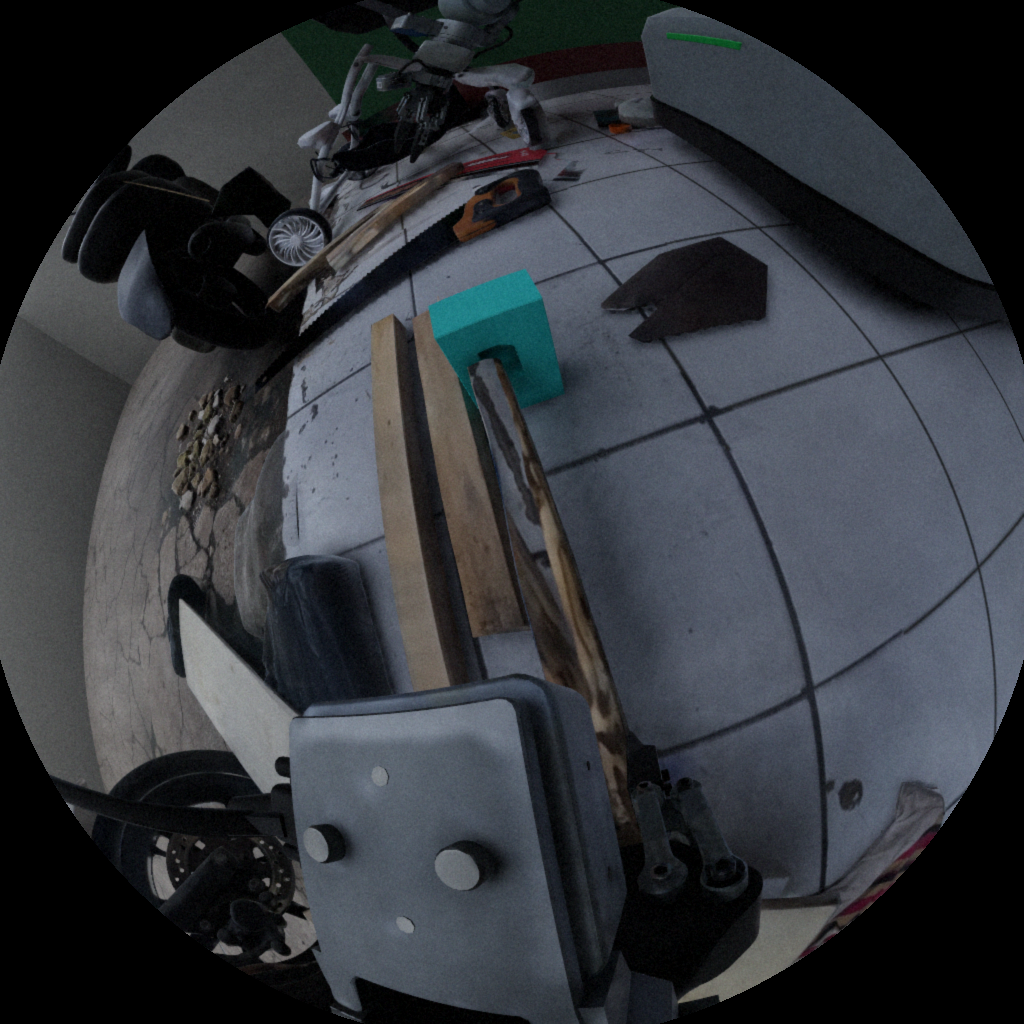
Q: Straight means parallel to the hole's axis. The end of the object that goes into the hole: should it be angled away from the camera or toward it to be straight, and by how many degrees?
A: Away from the camera, 3°

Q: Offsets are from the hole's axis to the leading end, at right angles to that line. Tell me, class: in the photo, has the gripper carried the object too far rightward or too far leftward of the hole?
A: It has carried it too far leftward.
